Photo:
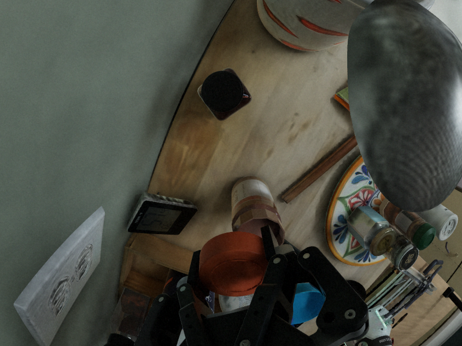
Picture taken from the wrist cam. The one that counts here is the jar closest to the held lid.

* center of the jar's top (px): (259, 239)
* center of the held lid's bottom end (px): (235, 258)
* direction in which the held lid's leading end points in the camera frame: [-0.11, -0.39, 0.92]
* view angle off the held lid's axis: 46°
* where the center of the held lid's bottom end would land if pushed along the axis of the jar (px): (234, 231)
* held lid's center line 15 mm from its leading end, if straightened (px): (236, 271)
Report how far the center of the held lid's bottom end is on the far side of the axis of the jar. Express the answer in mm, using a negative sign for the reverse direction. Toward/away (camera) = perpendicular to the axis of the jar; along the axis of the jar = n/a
-12.5
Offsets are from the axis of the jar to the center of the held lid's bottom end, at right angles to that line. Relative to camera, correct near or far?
Far
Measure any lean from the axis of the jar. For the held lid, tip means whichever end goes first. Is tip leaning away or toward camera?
toward
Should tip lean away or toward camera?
away
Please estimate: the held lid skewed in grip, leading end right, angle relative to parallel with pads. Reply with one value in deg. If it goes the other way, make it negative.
-1
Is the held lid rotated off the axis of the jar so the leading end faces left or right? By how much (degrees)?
1° left
